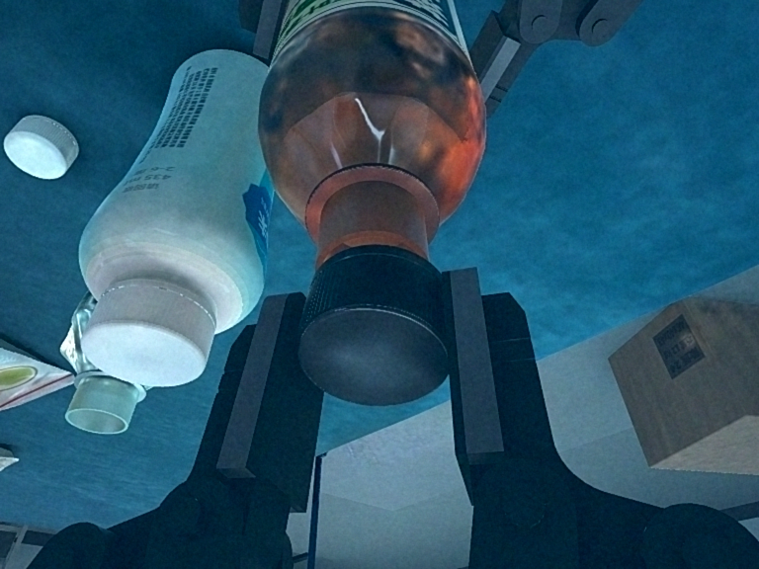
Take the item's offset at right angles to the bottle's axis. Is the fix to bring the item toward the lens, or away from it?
Toward the lens, 2 mm.

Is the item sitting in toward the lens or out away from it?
out

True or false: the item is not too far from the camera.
False

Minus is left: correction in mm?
-1 mm

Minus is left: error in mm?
1 mm

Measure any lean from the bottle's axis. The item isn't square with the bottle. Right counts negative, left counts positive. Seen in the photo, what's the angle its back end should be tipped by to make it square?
-5°

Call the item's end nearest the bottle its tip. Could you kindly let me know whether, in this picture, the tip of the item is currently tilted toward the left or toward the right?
The tip is tilted toward the right.

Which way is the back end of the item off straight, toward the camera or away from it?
Toward the camera, by 7°.

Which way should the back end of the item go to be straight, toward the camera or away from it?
Away from the camera, by 7°.

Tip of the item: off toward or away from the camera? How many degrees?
Away, 7°
